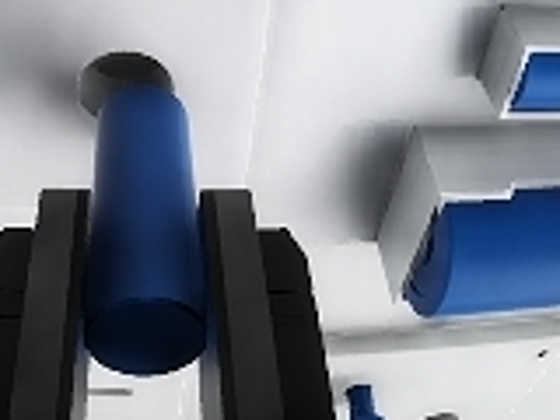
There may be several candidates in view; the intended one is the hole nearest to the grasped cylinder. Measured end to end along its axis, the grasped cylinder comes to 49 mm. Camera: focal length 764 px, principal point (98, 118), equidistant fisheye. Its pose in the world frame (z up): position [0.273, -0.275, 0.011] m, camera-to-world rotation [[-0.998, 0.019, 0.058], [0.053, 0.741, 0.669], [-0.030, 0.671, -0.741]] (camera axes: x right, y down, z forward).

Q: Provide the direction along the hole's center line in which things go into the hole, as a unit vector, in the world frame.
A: [0.00, 0.00, -1.00]
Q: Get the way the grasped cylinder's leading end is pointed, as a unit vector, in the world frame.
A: [0.00, 0.14, -0.99]
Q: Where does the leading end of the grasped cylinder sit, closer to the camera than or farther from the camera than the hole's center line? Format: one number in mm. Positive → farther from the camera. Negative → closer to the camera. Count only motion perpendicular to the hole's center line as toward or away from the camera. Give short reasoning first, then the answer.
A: Leading end at (142, 122), hole at (125, 90)
Gap along the axis ≈ 3.1 mm
Pushed straight in, it lands at (142, 110)
Its miss has a component of 20.2 px farther from the camera
Scale that way ≈ 4.28 px/mm
Offset = 20.2 / 4.28 = 4.7 mm
Answer: 4.7
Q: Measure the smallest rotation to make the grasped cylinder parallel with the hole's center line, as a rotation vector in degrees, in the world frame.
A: [-8, 0, 0]
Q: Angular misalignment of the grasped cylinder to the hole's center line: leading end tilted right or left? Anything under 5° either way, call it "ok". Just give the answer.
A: ok
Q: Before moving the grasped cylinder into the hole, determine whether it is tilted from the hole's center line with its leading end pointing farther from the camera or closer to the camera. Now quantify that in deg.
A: 8° farther
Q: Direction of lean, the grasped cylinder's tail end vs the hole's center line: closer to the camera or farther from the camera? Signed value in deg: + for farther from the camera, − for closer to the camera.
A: -8
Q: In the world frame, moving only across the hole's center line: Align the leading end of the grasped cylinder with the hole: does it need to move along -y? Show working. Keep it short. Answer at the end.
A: Move right ≈ -3.0 mm, along [-1.00, 0.02, 0.00]
Move farther from the camera ≈ -4.7 mm, along [0.02, 1.00, 0.00]
y: -3.0 × 0.02 + -4.7 × 1.0 = -4.8 mm
Answer: Yes
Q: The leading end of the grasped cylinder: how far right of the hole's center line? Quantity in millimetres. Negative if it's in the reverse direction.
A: 3.0
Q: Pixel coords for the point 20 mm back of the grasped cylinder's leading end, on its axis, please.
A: (144, 195)
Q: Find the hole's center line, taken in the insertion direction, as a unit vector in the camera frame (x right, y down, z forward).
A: [0.03, -0.67, 0.74]
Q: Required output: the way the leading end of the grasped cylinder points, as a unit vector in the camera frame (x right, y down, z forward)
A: [0.04, -0.56, 0.83]
